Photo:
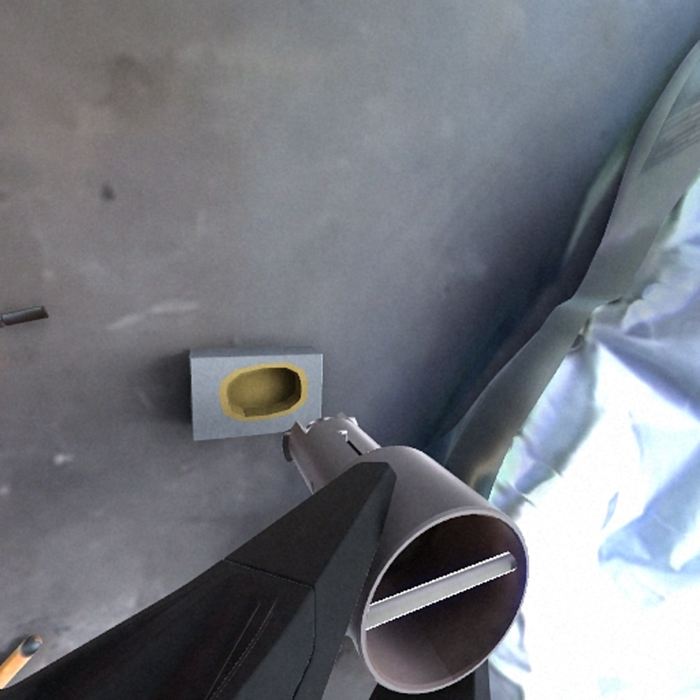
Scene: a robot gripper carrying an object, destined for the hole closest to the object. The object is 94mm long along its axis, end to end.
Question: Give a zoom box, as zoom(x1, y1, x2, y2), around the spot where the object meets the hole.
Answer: zoom(130, 350, 480, 700)
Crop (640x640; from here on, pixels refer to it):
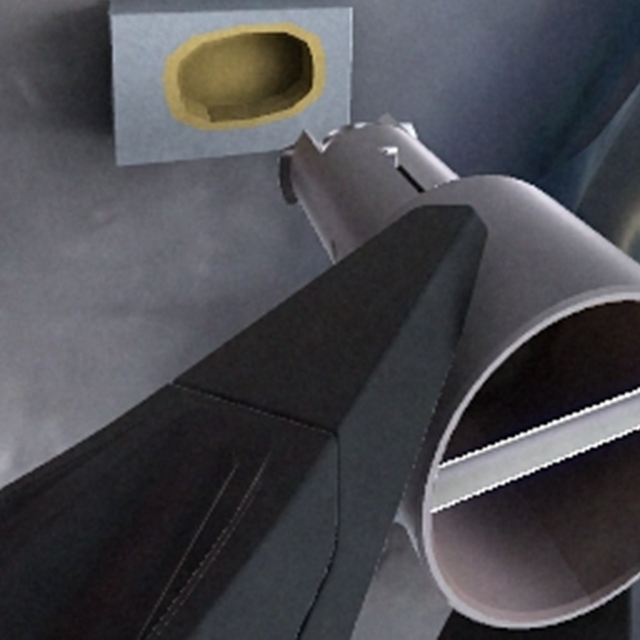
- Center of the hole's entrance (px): (247, 76)
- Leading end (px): (347, 159)
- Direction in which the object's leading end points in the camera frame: [-0.36, -0.17, 0.92]
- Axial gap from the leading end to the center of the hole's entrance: 29 mm
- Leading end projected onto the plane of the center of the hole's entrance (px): (319, 119)
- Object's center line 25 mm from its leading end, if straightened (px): (381, 206)
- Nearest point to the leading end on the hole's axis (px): (266, 112)
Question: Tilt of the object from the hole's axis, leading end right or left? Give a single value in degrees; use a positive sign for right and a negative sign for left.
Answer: -1
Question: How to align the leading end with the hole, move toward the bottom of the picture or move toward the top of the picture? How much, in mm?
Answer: 14 mm up
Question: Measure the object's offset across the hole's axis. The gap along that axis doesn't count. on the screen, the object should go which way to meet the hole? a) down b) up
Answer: b
